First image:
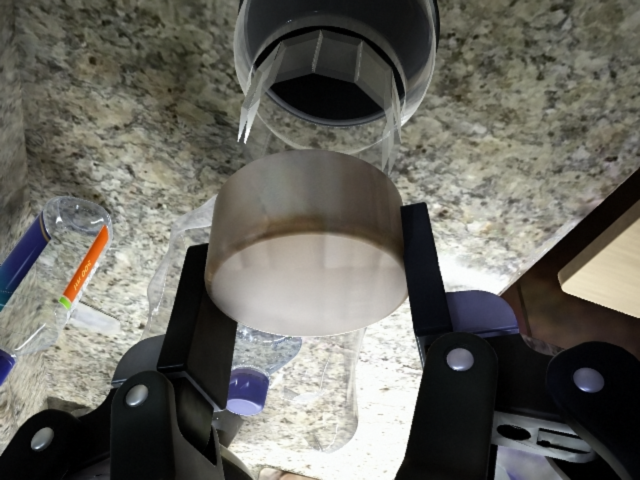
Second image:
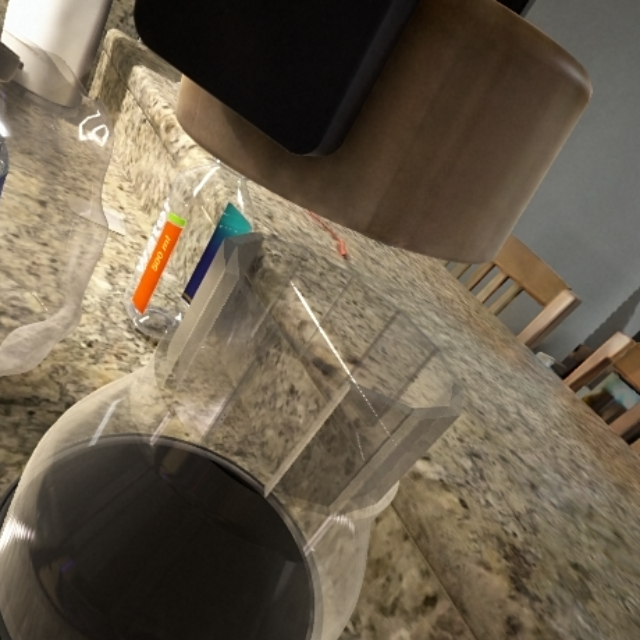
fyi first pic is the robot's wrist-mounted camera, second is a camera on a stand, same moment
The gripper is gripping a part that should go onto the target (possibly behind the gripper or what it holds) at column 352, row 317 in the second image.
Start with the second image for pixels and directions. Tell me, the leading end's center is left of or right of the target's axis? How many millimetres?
Left, 12 mm

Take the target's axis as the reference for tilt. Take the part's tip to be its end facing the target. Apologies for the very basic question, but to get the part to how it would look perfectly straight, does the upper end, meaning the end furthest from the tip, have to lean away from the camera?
Yes

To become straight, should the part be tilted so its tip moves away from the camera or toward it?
It should be tilted so its tip moves toward the camera.

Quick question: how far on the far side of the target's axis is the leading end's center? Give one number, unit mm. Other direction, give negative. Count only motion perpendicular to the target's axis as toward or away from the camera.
7

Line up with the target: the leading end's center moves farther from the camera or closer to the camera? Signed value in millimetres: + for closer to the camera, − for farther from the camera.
7

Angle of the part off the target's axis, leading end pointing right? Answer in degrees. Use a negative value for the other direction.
10

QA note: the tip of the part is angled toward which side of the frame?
Right

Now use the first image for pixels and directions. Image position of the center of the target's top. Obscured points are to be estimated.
x=318, y=143

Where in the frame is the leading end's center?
x=309, y=217

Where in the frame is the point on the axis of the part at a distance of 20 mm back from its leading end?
x=309, y=281

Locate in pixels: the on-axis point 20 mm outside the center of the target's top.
x=309, y=192

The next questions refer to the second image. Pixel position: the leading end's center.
x=343, y=183

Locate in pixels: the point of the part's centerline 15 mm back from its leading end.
x=388, y=71

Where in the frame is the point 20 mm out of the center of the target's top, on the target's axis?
x=435, y=200

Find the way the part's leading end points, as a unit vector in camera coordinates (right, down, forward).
[-0.37, 0.76, 0.53]

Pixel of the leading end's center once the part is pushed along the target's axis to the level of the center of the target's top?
x=295, y=261

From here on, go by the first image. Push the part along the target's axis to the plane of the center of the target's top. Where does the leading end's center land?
x=314, y=184
